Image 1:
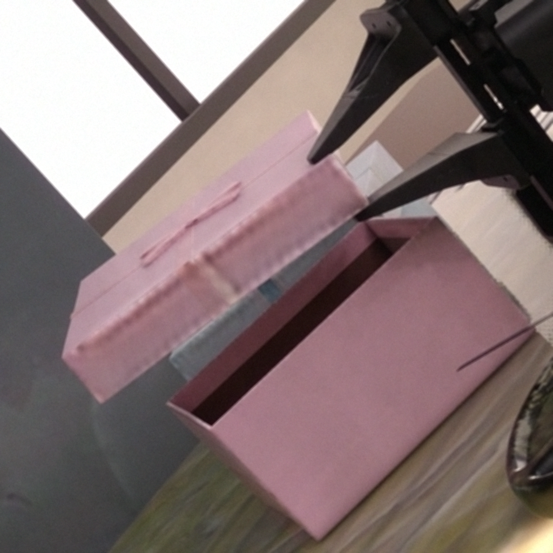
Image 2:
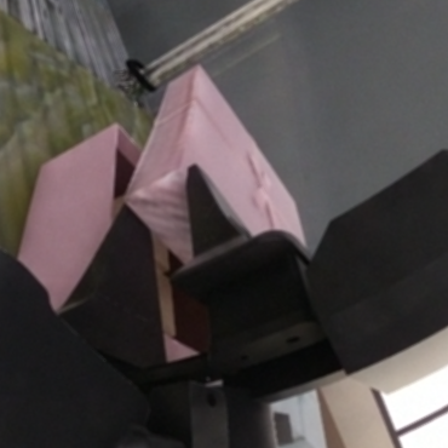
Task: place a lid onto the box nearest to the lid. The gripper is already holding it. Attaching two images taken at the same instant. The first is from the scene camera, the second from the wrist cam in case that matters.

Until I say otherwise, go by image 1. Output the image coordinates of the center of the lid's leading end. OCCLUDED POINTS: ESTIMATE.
(230, 268)
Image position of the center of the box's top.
(292, 315)
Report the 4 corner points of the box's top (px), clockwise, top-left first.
(164, 404), (364, 216), (437, 214), (207, 432)
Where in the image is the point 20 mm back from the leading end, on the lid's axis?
(205, 237)
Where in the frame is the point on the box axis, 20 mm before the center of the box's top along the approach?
(265, 286)
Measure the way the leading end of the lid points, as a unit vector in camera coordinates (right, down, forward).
[0.60, 0.77, 0.21]
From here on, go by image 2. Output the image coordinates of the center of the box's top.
(179, 253)
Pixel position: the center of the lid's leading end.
(222, 213)
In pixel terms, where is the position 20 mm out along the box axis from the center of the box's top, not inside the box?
(204, 241)
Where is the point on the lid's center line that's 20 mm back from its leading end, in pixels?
(249, 199)
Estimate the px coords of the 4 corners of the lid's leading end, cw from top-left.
(167, 82), (267, 217), (285, 365), (122, 199)
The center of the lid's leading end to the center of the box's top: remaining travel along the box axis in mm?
39.4 mm
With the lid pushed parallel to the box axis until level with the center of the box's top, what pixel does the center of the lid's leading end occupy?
(171, 237)
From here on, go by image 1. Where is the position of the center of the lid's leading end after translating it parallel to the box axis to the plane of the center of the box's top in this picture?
(283, 327)
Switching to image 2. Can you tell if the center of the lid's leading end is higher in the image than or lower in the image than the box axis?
higher
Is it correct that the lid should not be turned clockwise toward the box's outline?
Yes
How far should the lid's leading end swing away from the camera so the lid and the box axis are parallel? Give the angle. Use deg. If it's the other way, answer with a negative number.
-5
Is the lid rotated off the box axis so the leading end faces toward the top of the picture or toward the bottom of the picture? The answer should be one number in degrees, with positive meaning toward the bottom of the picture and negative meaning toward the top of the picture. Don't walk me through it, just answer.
0
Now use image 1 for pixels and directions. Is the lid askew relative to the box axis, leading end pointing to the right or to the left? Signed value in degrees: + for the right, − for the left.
-4
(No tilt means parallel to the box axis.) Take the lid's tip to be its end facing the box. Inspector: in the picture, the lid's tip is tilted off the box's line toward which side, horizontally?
Left
